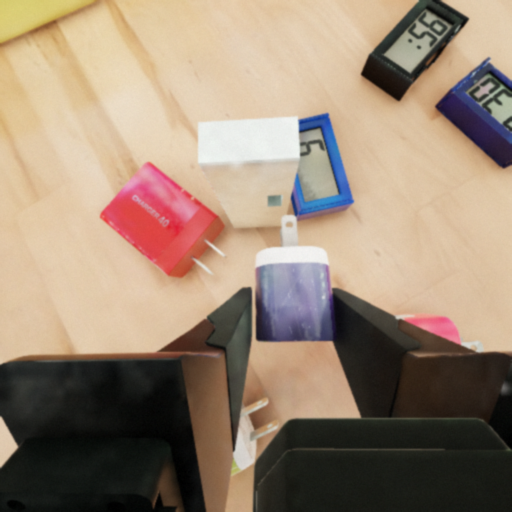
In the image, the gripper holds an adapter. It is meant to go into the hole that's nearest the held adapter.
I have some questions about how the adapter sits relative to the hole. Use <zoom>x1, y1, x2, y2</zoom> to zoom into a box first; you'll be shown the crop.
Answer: <zoom>170, 170, 350, 350</zoom>
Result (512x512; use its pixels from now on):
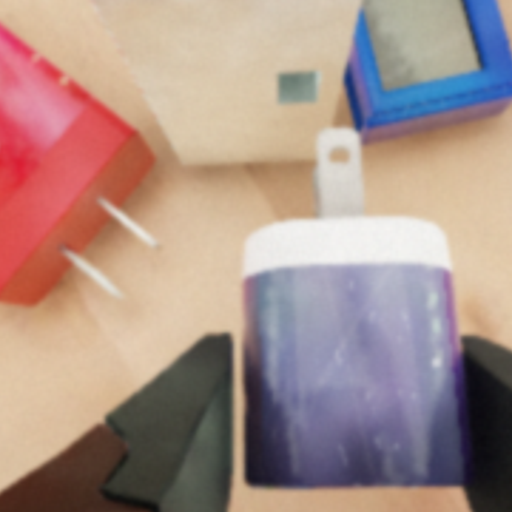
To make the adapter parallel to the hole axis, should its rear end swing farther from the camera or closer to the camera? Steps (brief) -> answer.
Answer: If it were straight, the adapter would be seen about 75° from end-on
It's seen about 65° from end-on
Its rear end leans 75 - 65 = 10° closer to the camera, so its leading end points farther from the camera
Answer: farther
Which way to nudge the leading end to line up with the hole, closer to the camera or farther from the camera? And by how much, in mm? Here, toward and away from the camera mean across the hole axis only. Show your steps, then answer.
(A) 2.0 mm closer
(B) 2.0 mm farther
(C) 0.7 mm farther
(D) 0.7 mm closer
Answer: Leading end at (334, 147), hole at (298, 88)
Gap along the axis ≈ 10.9 mm
Pushed straight in, it lands at (331, 82)
Its miss has a component of 4.3 px closer to the camera
Scale that way ≈ 2.17 px/mm
Offset = 4.3 / 2.17 = 2.0 mm
Answer: B
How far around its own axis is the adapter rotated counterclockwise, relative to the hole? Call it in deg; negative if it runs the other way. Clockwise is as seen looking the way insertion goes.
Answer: -1
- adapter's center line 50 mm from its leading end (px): (353, 477)
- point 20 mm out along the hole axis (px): (302, 207)
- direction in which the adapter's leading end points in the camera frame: [-0.01, -0.95, 0.30]
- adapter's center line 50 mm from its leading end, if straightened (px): (348, 471)
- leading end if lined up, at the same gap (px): (300, 152)
